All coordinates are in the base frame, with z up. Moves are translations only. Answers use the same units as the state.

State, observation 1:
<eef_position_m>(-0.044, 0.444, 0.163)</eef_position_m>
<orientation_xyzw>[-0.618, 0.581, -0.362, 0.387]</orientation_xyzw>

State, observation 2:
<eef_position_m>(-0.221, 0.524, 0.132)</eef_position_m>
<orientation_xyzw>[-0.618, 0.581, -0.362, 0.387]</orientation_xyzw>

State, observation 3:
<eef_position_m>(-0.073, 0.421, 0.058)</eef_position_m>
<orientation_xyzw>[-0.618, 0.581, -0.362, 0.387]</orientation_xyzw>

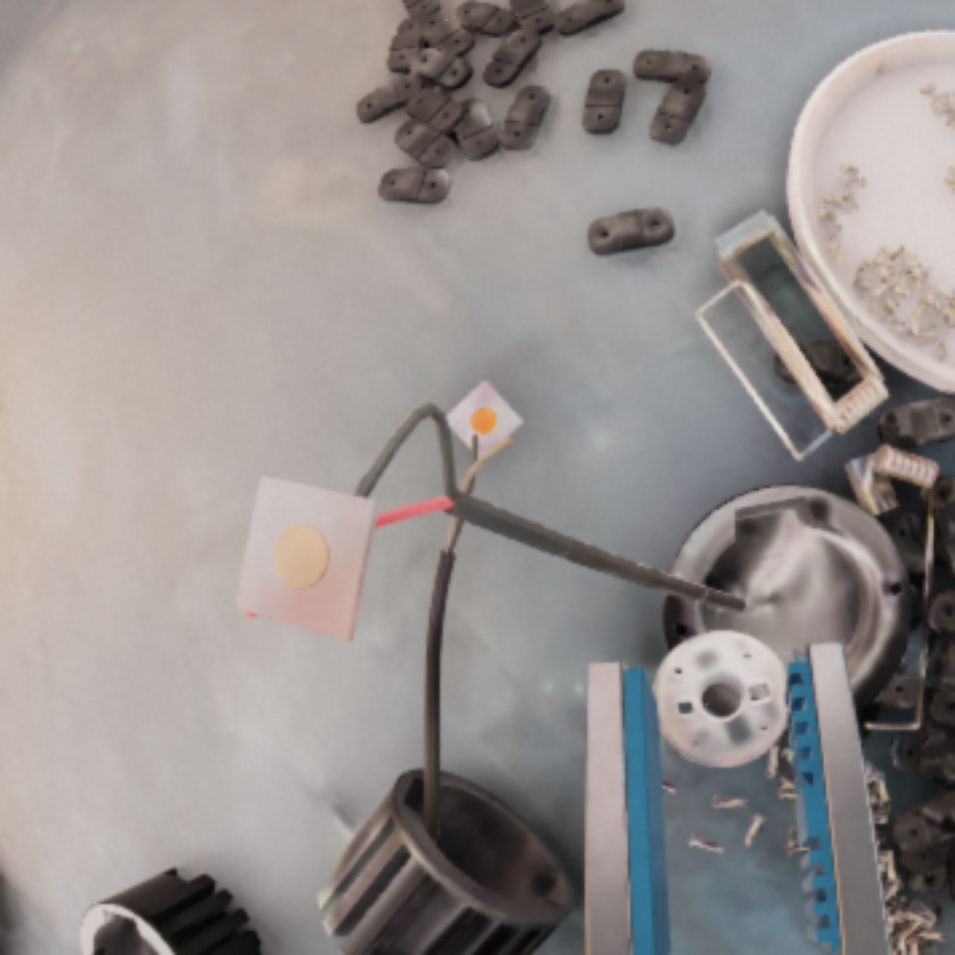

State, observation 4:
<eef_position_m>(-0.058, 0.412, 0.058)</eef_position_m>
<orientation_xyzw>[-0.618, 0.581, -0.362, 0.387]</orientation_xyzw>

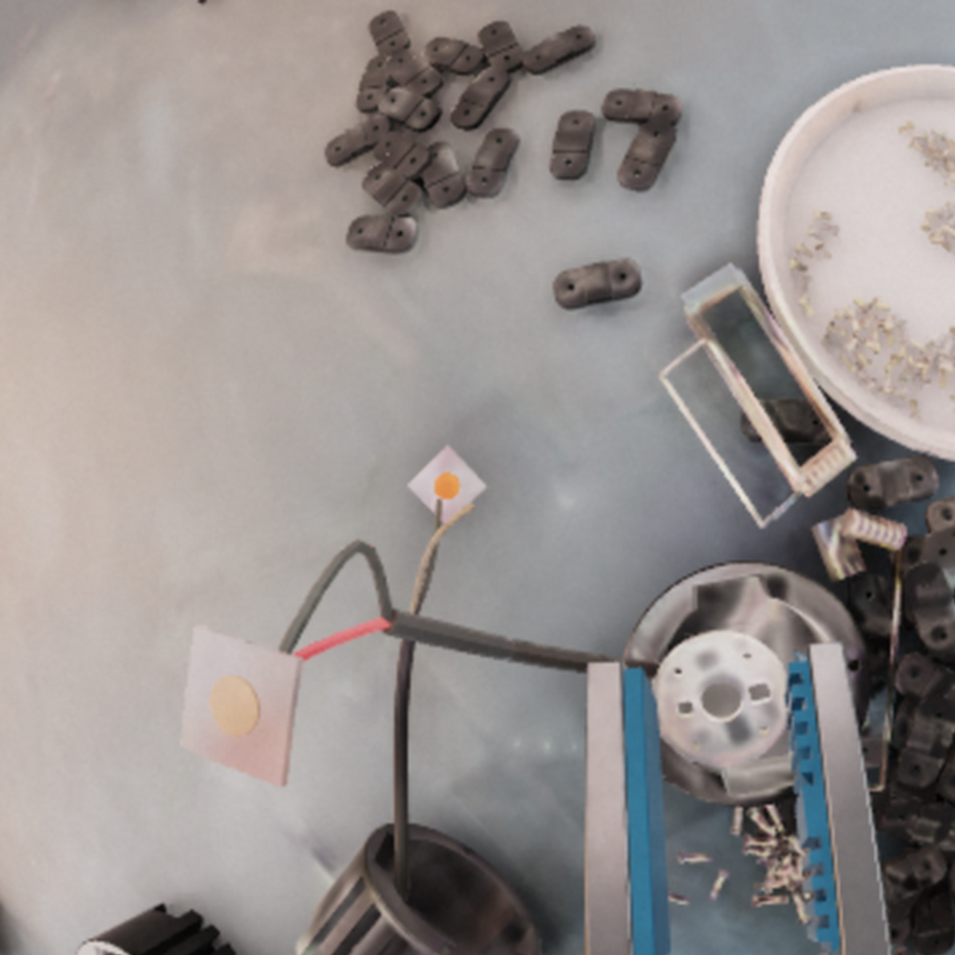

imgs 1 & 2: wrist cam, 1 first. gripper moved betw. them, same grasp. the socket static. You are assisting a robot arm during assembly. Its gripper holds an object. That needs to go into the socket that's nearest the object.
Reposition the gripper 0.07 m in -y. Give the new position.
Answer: (-0.058, 0.342, 0.058)
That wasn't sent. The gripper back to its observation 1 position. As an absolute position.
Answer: (-0.044, 0.444, 0.163)
